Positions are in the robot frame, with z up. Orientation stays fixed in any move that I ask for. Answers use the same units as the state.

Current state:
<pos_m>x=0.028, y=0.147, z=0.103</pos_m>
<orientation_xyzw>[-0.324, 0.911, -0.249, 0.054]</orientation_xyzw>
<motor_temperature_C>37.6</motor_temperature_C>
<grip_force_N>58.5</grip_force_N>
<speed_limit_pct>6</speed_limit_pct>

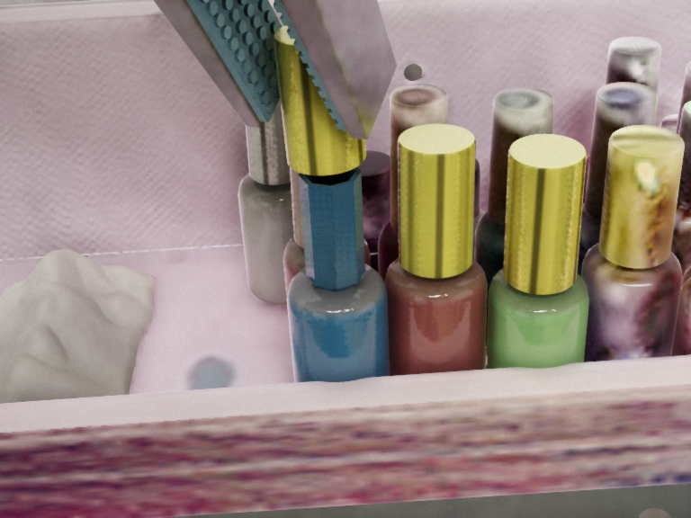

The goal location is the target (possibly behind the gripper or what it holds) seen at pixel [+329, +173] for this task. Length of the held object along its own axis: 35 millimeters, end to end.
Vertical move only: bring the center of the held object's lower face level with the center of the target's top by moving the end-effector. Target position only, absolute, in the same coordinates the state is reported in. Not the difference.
x=0.028, y=0.147, z=0.101
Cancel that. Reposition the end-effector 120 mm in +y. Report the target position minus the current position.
x=0.000, y=0.120, z=0.000
